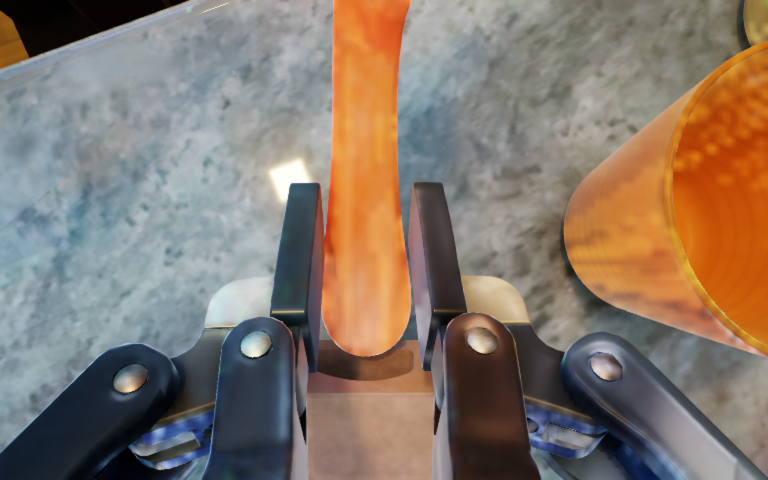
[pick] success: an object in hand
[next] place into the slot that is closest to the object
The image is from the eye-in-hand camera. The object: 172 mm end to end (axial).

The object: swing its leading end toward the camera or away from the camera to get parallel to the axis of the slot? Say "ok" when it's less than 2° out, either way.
toward

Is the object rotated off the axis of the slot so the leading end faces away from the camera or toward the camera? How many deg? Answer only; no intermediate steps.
9° away

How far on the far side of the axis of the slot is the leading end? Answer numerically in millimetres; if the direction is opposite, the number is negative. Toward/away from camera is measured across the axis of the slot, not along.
1.9

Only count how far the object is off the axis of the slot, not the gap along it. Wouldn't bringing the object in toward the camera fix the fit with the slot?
Yes

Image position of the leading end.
(364, 348)

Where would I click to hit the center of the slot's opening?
(363, 364)

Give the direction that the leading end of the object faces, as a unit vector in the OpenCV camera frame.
[-0.04, 0.81, 0.59]

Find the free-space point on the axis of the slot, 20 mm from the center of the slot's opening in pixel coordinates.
(364, 306)

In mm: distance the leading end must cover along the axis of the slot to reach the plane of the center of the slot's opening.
4.4 mm

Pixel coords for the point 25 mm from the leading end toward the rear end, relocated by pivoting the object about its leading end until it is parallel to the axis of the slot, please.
(366, 273)

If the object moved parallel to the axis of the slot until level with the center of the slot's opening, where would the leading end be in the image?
(364, 360)
